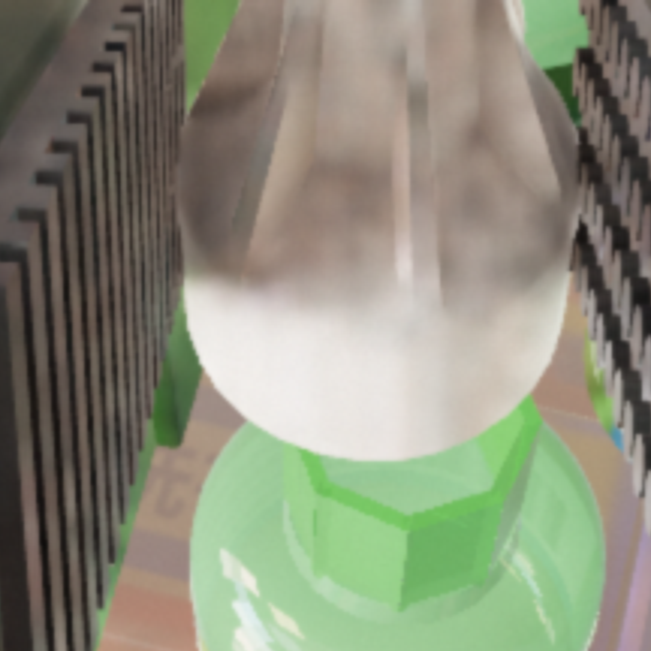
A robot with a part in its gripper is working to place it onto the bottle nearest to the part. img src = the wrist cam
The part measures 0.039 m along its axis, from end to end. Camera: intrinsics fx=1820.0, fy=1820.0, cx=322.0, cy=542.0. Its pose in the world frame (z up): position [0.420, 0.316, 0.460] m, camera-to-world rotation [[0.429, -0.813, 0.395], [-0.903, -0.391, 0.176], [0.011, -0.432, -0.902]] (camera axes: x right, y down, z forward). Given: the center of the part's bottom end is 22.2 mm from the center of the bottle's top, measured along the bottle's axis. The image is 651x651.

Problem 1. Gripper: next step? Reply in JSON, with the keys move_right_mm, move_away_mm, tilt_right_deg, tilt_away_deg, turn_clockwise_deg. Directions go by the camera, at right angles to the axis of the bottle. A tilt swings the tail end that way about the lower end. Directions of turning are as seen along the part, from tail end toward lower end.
{"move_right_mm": 3.8, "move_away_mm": 3.0, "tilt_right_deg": 1, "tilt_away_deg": 2, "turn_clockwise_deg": 0}

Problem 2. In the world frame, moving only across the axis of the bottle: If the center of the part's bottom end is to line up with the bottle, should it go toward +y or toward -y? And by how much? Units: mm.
3 mm -y

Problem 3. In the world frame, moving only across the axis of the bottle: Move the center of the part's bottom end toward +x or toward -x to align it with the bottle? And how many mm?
4 mm +x

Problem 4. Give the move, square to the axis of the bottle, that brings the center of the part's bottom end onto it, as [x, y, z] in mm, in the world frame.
[4.2, -2.5, 0.0]

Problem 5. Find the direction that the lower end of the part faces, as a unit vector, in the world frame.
[0.03, 0.00, -1.00]
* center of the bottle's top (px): (413, 415)
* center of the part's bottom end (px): (374, 294)
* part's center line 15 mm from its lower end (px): (378, 169)
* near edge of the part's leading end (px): (357, 462)
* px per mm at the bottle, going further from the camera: 10.5
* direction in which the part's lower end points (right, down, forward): [0.01, 0.41, 0.91]
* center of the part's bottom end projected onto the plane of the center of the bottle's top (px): (364, 443)
